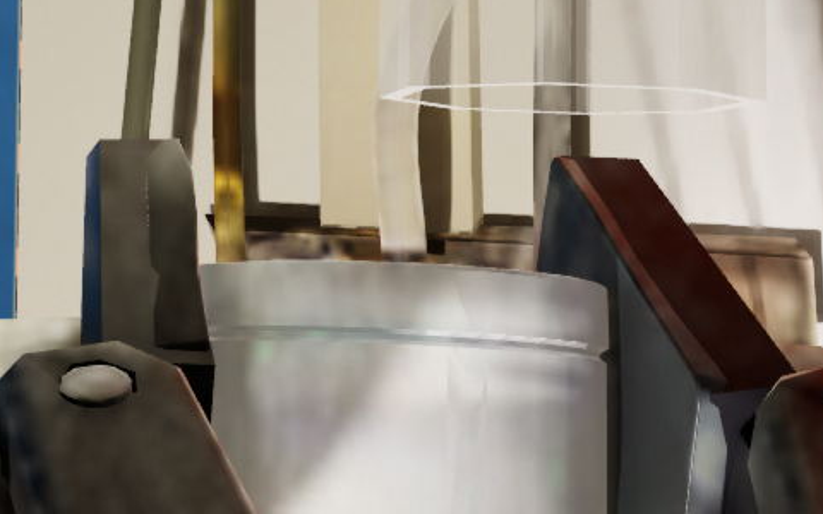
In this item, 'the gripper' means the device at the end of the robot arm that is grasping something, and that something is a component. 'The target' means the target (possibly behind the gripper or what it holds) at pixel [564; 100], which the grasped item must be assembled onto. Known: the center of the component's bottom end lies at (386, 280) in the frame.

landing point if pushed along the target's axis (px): (388, 99)
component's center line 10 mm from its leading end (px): (385, 420)
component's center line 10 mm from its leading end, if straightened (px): (384, 420)
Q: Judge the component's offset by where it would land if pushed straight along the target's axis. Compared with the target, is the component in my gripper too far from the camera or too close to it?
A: It's too far from the camera.
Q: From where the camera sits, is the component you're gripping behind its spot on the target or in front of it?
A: Behind
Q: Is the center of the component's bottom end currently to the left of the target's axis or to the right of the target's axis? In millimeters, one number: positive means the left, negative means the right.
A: 12.4
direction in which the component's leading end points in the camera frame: [0.05, -0.97, 0.22]
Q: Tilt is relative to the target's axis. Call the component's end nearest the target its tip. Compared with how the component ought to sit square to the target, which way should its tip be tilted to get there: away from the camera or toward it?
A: Toward it
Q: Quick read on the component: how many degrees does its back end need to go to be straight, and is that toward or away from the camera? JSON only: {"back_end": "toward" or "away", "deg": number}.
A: {"back_end": "away", "deg": 5}
